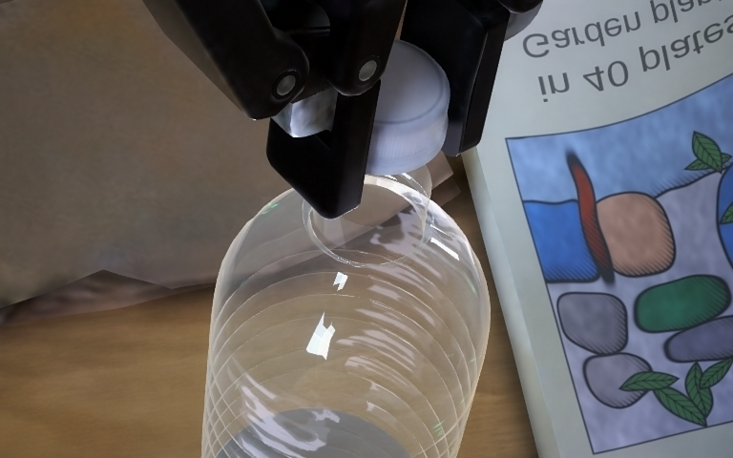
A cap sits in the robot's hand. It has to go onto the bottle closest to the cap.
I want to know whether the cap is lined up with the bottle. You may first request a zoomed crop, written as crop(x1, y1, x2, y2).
crop(150, 80, 510, 440)
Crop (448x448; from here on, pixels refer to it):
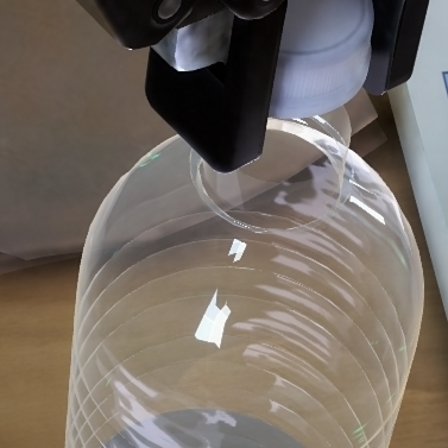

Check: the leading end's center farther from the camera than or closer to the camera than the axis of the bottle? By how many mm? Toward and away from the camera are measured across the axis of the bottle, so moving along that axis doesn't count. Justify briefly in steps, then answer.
Leading end at [280, 54], bottle at [272, 162]
Gap along the axis ≈ 24.0 mm
Pushed straight on, it lands at [264, 146]
Its miss has a component of 13.3 px farther from the camera
Scale that way ≈ 4.71 px/mm
Offset = 13.3 / 4.71 = 2.8 mm
So: 2.8 mm farther

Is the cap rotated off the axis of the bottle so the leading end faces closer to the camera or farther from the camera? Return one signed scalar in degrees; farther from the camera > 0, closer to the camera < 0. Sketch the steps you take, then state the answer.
If it were straight, the cap would be seen about 41° from end-on
It's seen about 45° from end-on
Its back end leans 45 - 41 = 4° farther from the camera, so its leading end points closer to the camera
So: -4
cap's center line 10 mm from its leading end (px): [288, 8]
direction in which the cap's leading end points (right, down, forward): [-0.12, 0.66, 0.74]
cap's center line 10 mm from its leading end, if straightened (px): [287, 12]
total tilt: 4°
